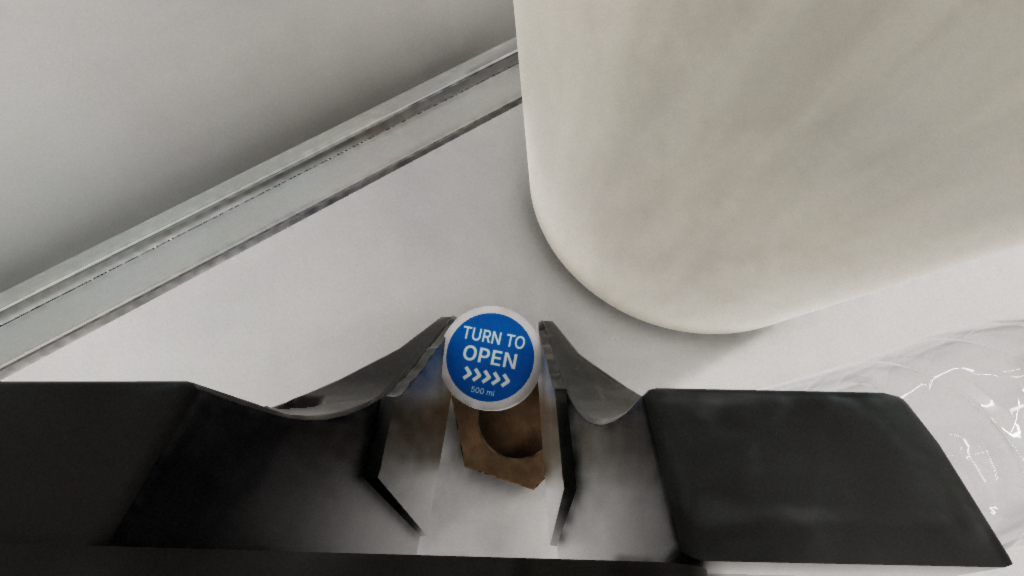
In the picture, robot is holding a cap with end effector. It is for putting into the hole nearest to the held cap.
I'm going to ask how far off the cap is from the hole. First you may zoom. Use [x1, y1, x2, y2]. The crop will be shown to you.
[340, 270, 610, 540]
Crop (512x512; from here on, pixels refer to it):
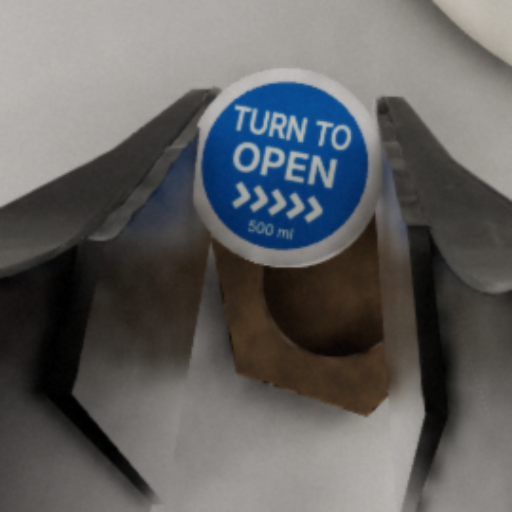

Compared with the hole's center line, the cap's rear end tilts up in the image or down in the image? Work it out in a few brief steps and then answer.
Leading end at (292, 175)
10 mm back along its center line: (288, 169)
If it were straight, that would be at (288, 165)
The difference has a component of 3.5 px down in the image
At about 6.34 px/mm, that's 3.5 / 6.34 = 0.6 mm
Its rear end leans asin(0.6 / 10) = 3° that way, so its leading end points up in the image
Final answer: down

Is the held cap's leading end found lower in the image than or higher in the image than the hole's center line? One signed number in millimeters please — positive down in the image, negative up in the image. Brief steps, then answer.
Leading end at (292, 175), hole at (335, 276)
Gap along the axis ≈ 34.2 mm
Pushed straight in, it lands at (303, 200)
Its miss has a component of 75.8 px up in the image
Scale that way ≈ 5.0 px/mm
Offset = 75.8 / 5.0 = 15.2 mm
Final answer: -15.2
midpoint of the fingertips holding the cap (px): (294, 85)
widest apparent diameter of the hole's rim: 162 px
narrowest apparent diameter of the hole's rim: 155 px
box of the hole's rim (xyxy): [257, 197, 413, 359]
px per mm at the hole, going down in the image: 5.1
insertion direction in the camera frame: [0.03, 0.31, 0.95]
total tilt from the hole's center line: 3 deg
